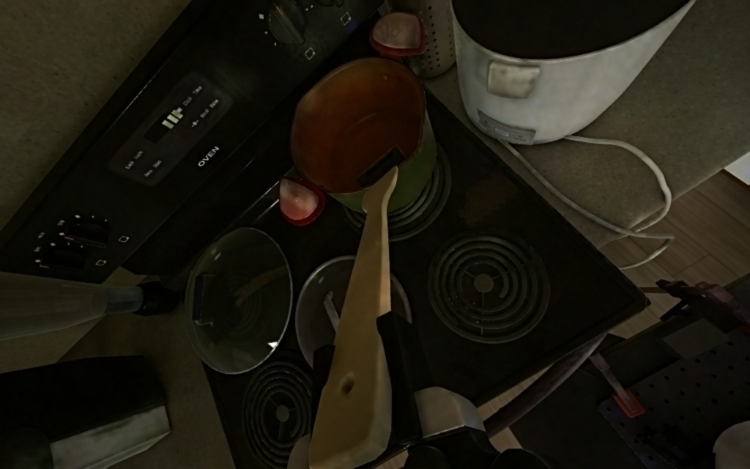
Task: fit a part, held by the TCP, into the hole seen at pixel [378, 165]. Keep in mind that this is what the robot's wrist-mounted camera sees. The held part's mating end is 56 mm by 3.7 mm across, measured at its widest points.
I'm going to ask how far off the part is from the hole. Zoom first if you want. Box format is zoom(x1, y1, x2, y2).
zoom(290, 100, 440, 250)
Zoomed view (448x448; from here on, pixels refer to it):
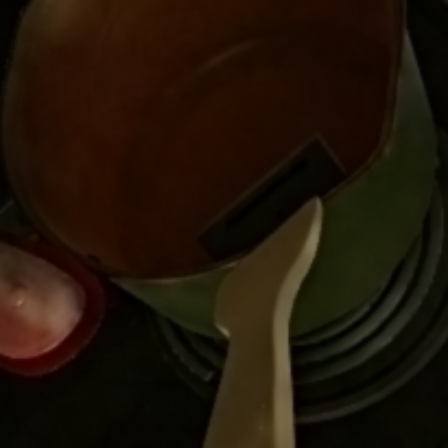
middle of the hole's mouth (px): [265, 194]
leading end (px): [270, 237]
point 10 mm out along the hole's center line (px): [264, 198]

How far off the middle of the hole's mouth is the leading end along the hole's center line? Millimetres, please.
Hard to tell when looking along the axis: probably 56 to 100 mm. A look from the side would help.
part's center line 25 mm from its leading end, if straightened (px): [267, 251]
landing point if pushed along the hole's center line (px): [279, 202]

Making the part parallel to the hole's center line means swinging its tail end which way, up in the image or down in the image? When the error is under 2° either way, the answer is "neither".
neither

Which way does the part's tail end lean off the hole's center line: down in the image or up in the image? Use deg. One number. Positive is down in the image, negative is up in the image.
+1.2

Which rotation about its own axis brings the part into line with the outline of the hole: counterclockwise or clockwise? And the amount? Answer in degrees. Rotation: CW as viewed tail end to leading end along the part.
3.2° clockwise

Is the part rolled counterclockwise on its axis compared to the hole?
yes

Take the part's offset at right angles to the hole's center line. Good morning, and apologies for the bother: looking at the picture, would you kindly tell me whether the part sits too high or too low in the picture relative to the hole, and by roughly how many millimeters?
Too low, by 4 mm

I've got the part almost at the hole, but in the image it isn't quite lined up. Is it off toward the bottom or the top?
bottom

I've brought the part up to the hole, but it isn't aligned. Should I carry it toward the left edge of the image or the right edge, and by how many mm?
The left edge, 8 mm

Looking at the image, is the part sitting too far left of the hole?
No
